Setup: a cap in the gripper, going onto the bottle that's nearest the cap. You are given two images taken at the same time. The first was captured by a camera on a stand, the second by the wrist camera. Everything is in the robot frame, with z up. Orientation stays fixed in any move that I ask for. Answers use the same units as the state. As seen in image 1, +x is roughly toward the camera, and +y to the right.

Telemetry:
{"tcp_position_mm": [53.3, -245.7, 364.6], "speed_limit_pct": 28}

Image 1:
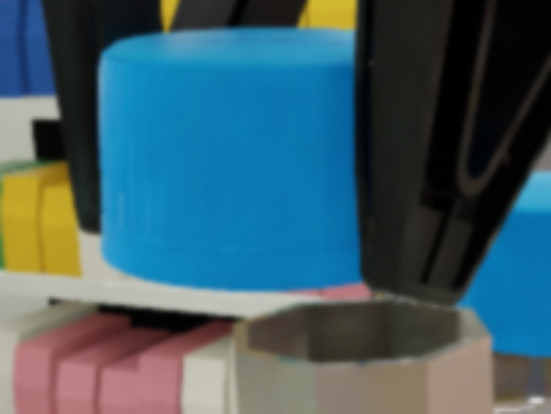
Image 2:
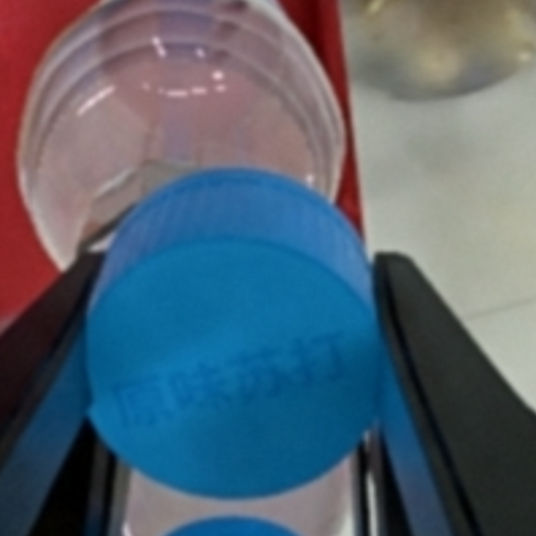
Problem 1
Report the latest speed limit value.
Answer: 28%
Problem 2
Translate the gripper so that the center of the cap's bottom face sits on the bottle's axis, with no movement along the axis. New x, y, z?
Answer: [54.7, -237.1, 364.6]
